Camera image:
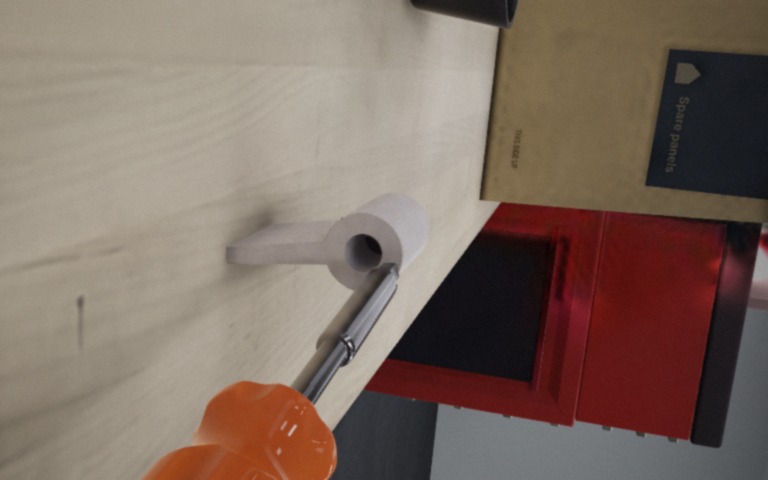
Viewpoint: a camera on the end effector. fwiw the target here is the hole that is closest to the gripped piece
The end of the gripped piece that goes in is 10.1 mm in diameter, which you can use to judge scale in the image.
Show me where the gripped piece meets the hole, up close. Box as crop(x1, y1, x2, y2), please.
crop(320, 190, 490, 360)
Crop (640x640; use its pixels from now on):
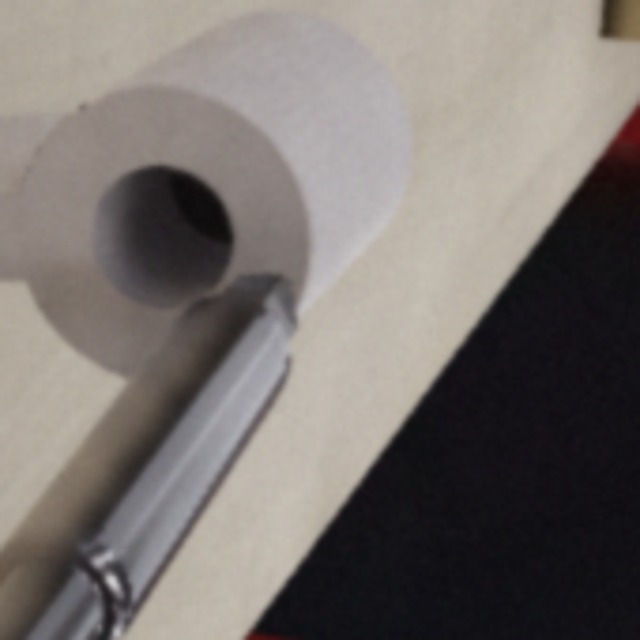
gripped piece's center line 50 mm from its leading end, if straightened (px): (116, 445)
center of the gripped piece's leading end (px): (277, 286)

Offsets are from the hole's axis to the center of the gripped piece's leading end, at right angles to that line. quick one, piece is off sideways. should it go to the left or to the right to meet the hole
to the left

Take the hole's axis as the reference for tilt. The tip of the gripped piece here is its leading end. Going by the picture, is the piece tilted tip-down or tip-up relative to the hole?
tip-up

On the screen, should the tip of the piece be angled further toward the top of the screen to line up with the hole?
No
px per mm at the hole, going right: 11.4
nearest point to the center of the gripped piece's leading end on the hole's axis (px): (149, 247)
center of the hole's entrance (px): (162, 237)
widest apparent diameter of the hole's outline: 146 px
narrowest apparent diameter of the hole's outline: 138 px
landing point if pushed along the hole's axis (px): (288, 276)

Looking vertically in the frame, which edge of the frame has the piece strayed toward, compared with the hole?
The bottom edge

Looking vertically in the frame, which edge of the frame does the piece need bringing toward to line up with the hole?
The top edge
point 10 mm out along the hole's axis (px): (130, 262)
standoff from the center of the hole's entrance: 0.004 m
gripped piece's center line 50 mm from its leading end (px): (101, 532)

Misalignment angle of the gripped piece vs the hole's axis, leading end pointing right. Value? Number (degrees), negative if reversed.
1
